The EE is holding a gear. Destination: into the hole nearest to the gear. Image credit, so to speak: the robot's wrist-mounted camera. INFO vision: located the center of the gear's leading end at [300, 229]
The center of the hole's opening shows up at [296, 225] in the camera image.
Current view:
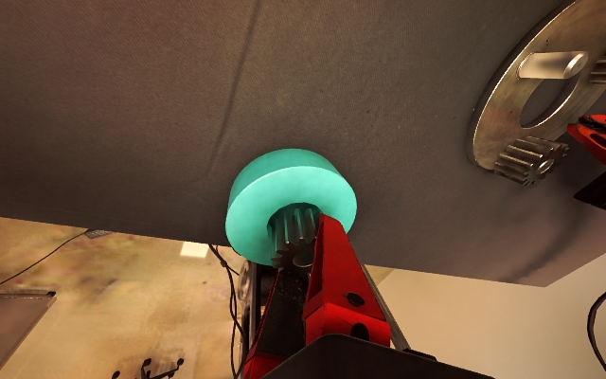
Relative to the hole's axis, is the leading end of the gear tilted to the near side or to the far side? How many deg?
0 degrees

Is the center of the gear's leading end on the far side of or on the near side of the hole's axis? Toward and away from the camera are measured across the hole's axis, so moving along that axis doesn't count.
Far side

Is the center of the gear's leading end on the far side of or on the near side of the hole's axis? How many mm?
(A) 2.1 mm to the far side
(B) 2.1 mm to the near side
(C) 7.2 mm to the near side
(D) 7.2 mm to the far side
A

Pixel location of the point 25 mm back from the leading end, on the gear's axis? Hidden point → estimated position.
[305, 259]

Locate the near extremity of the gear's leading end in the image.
[294, 208]

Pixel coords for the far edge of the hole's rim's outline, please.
[302, 243]

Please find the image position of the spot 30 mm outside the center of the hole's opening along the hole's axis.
[306, 260]

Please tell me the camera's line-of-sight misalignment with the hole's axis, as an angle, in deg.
47 degrees

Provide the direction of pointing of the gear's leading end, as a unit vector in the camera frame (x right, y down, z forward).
[-0.13, -0.58, 0.81]

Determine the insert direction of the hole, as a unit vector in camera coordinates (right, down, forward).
[-0.24, -0.55, 0.80]

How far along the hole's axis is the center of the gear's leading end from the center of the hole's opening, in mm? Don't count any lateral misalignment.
2.4 mm

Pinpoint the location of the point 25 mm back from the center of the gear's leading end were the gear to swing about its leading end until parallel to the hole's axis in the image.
[309, 257]

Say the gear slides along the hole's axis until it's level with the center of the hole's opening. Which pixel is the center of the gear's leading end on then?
[299, 226]

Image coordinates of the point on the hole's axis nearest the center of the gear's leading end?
[297, 228]
